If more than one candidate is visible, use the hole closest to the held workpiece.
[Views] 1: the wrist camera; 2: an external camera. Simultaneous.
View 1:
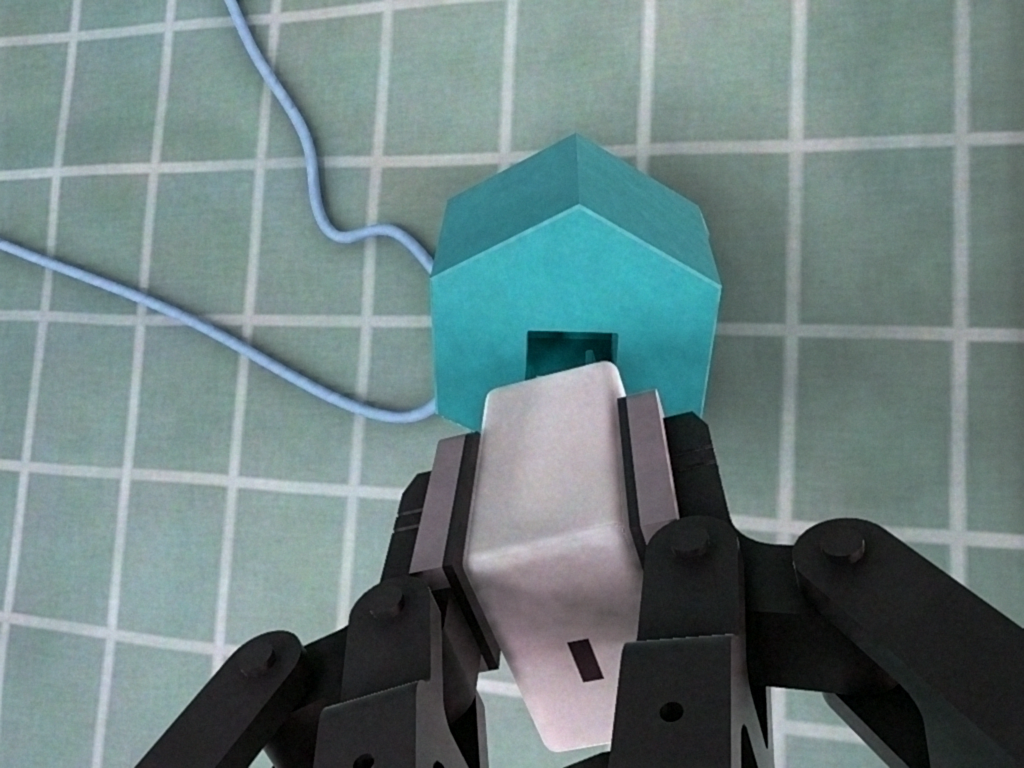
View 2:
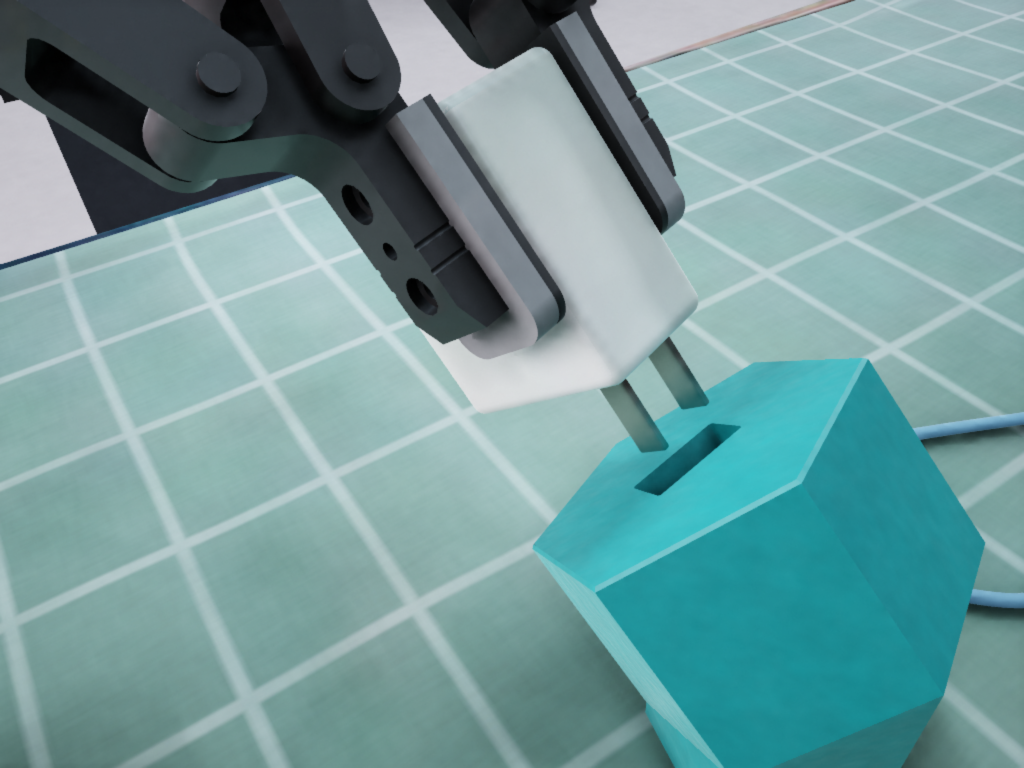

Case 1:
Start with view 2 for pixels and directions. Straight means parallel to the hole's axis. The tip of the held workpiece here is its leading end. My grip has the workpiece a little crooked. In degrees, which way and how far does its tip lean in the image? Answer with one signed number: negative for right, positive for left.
2°
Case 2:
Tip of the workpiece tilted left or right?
Left
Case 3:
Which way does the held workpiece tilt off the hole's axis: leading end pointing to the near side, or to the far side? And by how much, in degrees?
3 deg to the far side
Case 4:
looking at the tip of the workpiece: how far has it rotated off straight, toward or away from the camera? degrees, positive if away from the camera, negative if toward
+3°
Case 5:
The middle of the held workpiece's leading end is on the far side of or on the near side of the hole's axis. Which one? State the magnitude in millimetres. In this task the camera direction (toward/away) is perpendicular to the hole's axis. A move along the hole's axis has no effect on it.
1 mm to the far side
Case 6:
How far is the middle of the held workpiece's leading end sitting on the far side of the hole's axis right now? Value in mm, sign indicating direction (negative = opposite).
1
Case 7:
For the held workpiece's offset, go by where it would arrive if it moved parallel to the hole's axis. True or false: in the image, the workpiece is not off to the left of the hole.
True
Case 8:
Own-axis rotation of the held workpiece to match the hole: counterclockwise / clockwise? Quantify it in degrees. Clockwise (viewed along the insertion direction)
19 deg clockwise
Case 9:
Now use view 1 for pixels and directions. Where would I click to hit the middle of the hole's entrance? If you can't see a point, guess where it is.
(571, 354)
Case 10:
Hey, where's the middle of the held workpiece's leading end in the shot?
(562, 370)
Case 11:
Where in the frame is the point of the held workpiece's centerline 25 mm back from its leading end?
(561, 438)
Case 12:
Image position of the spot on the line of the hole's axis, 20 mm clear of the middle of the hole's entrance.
(572, 411)
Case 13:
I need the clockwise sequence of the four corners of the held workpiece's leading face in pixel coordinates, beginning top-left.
(525, 365), (592, 348), (600, 374), (534, 391)
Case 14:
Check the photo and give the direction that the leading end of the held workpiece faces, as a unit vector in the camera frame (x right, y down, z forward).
[0.05, -0.52, 0.86]
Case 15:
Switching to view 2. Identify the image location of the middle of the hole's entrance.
(686, 457)
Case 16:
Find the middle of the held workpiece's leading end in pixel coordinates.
(676, 427)
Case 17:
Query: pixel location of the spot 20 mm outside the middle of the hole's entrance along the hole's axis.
(621, 364)
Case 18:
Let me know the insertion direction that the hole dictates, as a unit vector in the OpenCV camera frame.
[0.58, 0.80, 0.15]
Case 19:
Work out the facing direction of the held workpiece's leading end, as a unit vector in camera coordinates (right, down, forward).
[0.55, 0.81, 0.21]
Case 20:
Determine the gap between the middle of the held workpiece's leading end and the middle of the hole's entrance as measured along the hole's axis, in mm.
5
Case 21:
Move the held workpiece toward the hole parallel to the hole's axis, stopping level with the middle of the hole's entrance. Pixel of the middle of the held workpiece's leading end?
(692, 451)
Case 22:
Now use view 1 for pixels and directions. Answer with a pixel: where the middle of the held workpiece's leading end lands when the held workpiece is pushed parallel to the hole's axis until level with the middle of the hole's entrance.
(562, 356)
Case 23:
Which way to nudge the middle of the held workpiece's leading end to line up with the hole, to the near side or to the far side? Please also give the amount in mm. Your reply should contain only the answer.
0 mm
